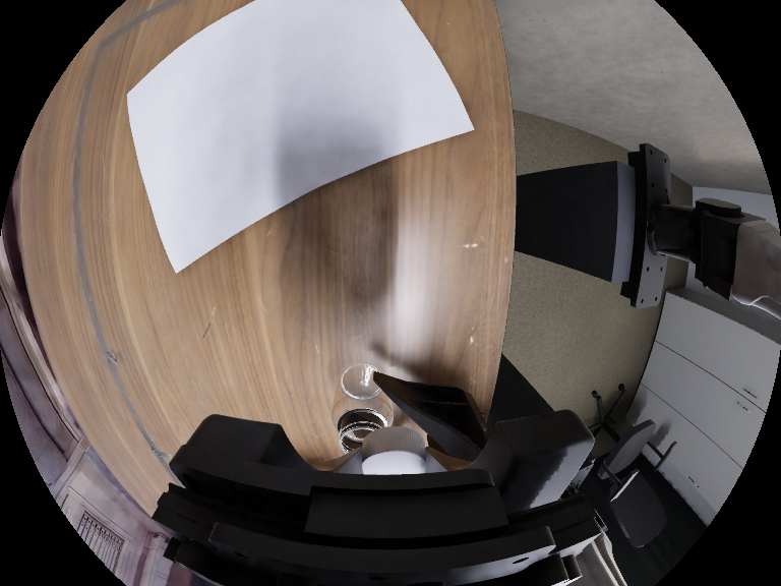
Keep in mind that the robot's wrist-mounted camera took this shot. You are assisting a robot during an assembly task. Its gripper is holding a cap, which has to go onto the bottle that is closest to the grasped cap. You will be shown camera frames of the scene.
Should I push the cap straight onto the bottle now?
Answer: No. Swing the cap's back end 5.1° right and 4.7° to the near side, pivoting on its leading end. Move the cap 0.0201 m left and 0.0148 m to the far side. Then guide it straight on.
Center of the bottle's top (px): [363, 444]
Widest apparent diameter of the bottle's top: 49 px
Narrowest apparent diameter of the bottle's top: 31 px
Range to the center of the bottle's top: 19.3 cm
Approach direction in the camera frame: [-0.09, -0.28, 0.96]
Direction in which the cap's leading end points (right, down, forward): [-0.01, -0.36, 0.93]
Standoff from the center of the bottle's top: 0.0158 m
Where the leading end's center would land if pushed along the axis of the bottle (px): [392, 427]
